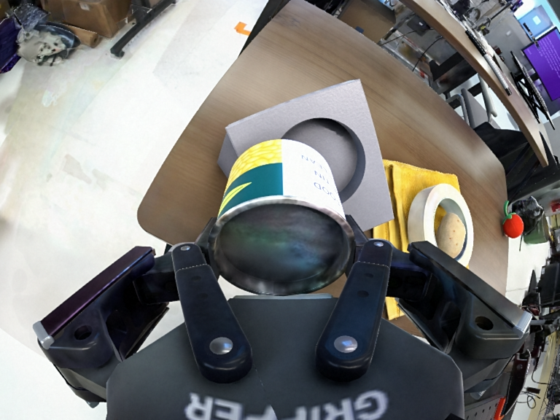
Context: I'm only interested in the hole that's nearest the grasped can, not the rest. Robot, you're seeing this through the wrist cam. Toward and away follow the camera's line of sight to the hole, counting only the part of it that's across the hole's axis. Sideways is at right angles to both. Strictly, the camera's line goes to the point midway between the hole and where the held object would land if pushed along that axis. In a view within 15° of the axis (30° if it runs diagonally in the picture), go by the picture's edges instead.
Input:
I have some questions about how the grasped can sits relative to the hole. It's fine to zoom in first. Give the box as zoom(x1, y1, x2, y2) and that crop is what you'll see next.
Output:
zoom(140, 90, 410, 360)
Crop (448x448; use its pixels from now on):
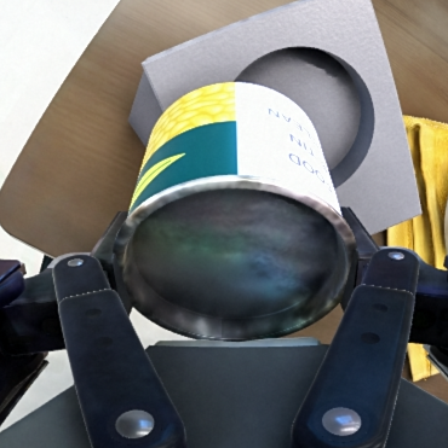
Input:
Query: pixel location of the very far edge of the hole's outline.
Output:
(330, 191)
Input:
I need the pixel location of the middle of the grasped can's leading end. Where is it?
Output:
(233, 161)
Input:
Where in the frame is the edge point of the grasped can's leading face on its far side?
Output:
(271, 217)
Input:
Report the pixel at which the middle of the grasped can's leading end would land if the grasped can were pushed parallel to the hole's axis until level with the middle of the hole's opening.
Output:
(231, 150)
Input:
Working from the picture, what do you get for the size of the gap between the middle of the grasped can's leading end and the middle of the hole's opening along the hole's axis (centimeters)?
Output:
1.3 cm
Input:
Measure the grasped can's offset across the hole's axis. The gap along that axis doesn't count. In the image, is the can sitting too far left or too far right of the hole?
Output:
Left
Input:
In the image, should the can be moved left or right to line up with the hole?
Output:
Right
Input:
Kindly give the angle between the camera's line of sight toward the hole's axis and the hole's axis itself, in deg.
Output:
19.8°
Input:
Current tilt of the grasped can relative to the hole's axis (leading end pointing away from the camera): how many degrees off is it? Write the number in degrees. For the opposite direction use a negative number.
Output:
-11.0
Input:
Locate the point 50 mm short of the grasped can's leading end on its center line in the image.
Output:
(234, 262)
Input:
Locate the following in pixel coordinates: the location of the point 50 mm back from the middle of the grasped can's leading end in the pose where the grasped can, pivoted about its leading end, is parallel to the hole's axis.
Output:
(249, 224)
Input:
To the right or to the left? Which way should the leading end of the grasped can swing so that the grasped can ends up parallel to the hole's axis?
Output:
Left
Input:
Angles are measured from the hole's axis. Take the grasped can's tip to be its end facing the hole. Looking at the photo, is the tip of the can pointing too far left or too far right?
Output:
It's pointing too far right.
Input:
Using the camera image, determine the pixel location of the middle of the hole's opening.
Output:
(299, 127)
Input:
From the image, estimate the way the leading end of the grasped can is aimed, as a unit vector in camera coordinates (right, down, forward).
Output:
[0.00, -0.63, 0.78]
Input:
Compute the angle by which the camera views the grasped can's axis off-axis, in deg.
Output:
33.9°
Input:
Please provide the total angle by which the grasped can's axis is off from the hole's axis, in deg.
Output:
15.3°
